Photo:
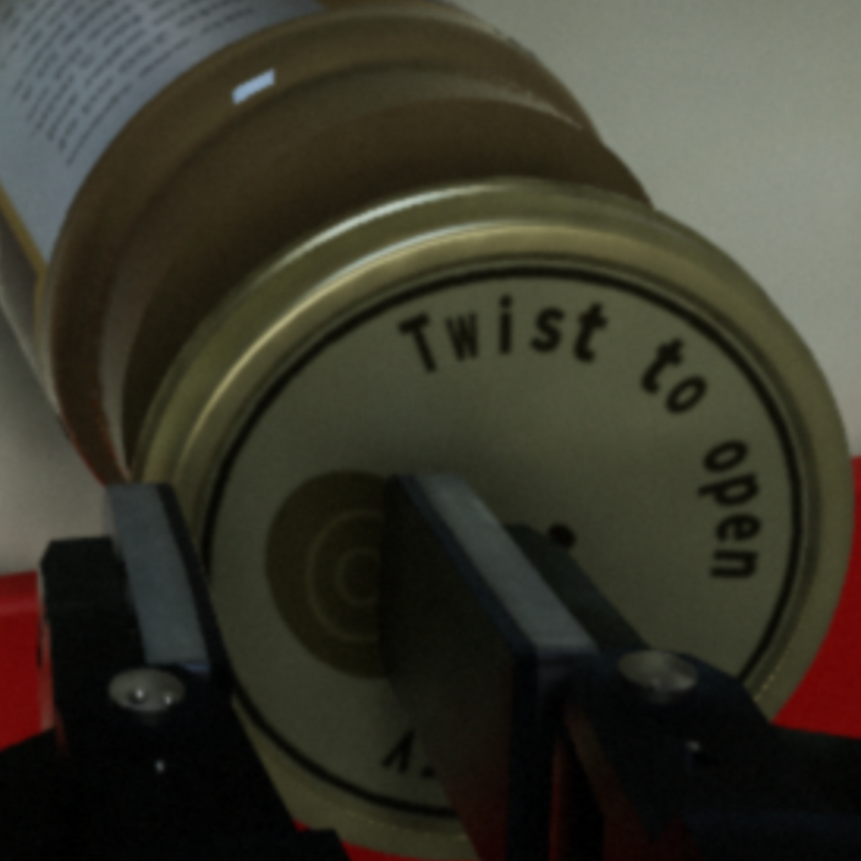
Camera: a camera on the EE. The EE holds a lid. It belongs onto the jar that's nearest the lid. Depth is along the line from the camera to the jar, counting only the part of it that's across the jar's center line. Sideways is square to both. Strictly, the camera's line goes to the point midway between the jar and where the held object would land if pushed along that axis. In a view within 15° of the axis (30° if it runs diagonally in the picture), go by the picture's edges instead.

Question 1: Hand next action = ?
Tilt the lid's back end 14 deg farther from the camera, pivoting on its leading end. Move the lid 4.3 mm right and 4.9 mm closer to the camera. Then push it straight on.
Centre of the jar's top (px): (404, 374)
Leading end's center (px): (474, 516)
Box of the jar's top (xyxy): [119, 102, 676, 613]
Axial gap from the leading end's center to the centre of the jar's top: 18.0 mm
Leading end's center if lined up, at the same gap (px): (483, 463)
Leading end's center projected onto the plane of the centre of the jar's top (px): (397, 424)
